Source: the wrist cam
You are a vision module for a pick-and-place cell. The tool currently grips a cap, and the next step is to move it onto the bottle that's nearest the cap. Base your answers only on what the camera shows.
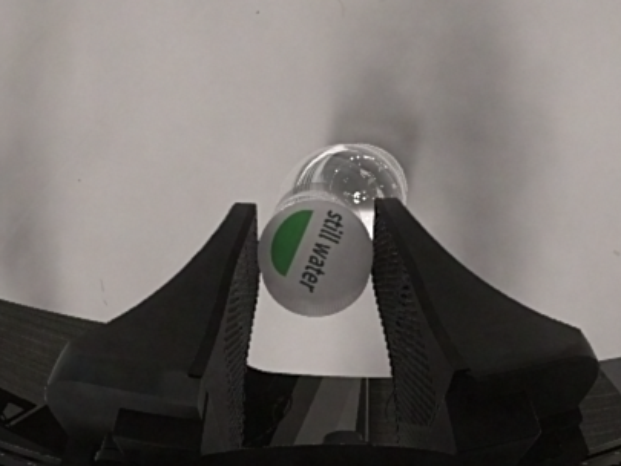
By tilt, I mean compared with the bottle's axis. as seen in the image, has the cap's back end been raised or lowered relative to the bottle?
it's been raised.
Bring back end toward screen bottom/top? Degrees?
Toward screen bottom, 36°
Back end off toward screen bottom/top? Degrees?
Toward screen top, 36°
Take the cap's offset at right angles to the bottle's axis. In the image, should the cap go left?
Yes
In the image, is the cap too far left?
No
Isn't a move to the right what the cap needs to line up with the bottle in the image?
No
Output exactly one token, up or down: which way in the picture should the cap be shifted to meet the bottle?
up
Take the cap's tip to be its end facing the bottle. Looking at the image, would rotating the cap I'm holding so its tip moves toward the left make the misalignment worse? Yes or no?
Yes
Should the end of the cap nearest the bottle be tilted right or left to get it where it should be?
right
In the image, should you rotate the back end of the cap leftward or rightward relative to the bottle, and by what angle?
Leftward, 9°
